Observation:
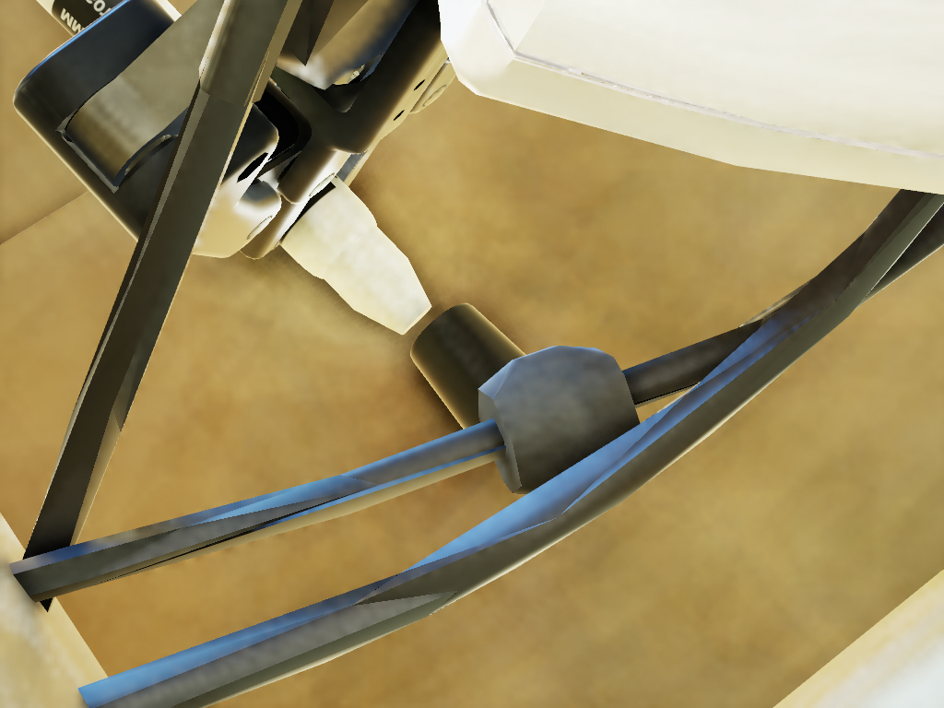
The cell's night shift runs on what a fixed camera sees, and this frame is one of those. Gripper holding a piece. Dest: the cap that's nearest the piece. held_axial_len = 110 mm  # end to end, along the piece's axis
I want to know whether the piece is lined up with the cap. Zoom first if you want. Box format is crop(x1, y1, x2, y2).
crop(260, 190, 540, 470)
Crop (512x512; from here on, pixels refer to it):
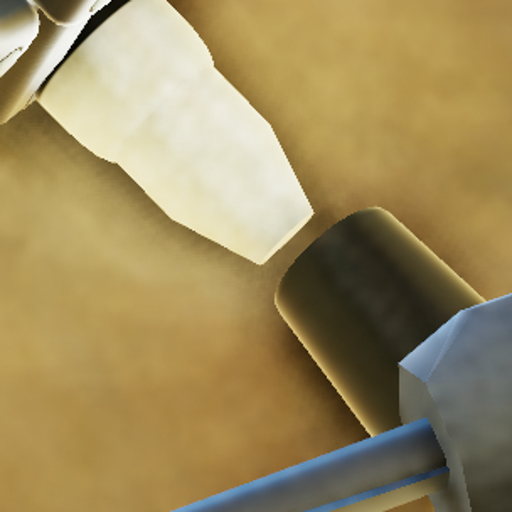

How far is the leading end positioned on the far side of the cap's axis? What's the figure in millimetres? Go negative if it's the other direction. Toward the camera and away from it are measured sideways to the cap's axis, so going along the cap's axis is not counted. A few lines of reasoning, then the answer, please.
Leading end at (286, 238), cap at (331, 259)
Gap along the axis ≈ 6.5 mm
Pushed straight in, it lands at (325, 282)
Its miss has a component of 12.4 px away from the camera
Scale that way ≈ 3.0 px/mm
Offset = 12.4 / 3.0 = 4.1 mm
So: 4.1

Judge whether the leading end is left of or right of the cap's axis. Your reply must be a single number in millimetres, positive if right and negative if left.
-2.0

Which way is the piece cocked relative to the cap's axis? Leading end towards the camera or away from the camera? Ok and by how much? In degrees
15° away

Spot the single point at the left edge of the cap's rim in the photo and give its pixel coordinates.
(279, 307)

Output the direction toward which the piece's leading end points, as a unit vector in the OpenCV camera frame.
[0.70, 0.71, -0.04]
